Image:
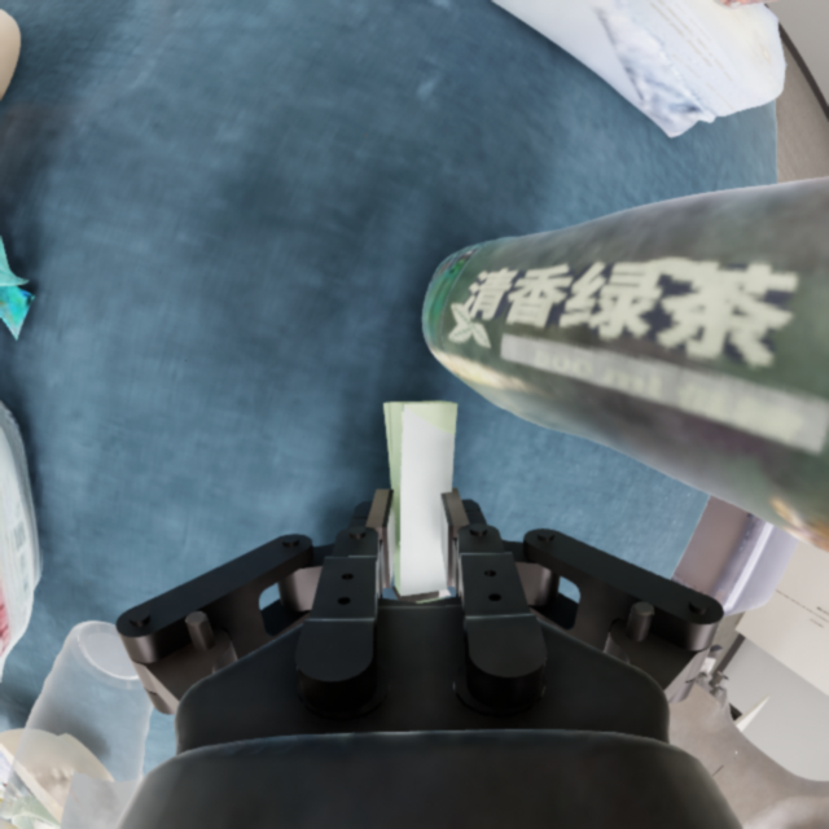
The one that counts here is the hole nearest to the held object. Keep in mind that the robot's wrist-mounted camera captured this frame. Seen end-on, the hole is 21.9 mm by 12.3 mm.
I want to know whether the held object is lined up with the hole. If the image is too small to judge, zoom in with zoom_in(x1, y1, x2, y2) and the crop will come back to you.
zoom_in(300, 410, 580, 690)
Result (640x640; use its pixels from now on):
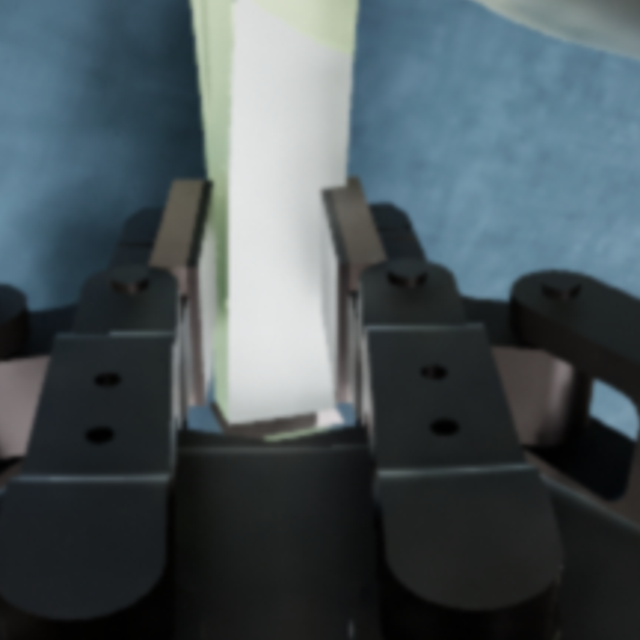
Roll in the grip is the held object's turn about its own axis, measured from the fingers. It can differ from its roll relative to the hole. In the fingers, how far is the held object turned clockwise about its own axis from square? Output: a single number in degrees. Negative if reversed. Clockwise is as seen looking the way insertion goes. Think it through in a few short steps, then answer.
Across its leading end, its midline runs from [221, 412] to [326, 398]
Square in the fingers, that would run from [219, 405] to [329, 405]
So it's rolled about 15° anticlockwise
Final answer: -15
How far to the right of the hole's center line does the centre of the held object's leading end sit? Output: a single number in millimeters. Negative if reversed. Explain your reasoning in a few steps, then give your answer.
Leading end at [274, 405], hole at [275, 412]
Gap along the axis ≈ 3.5 mm
Pushed straight in, it lands at [274, 420]
Its miss has a component of 1.1 px to the left
Scale that way ≈ 5.58 px/mm
Offset = 1.1 / 5.58 = 0.2 mm
Final answer: -0.2
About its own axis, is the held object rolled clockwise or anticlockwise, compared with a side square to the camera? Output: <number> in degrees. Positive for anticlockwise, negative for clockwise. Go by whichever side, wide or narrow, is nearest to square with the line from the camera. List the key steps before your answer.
Across its leading end, its midline runs from [221, 412] to [326, 398]
Square to the camera, that would run from [219, 404] to [329, 406]
So it's rolled about 16° anticlockwise
Final answer: 16
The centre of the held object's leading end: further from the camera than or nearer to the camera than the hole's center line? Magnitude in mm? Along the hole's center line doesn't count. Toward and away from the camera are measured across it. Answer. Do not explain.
Nearer, 2.3 mm
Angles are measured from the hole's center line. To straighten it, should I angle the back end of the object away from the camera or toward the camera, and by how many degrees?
Toward the camera, 7 degrees
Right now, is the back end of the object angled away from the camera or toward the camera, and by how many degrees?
Away from the camera, 7 degrees
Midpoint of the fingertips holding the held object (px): [267, 248]
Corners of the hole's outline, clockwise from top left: [208, 402], [320, 383], [344, 421], [226, 444]
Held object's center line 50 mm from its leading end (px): [279, 135]
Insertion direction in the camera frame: [-0.02, 0.97, 0.24]
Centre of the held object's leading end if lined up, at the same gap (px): [275, 398]
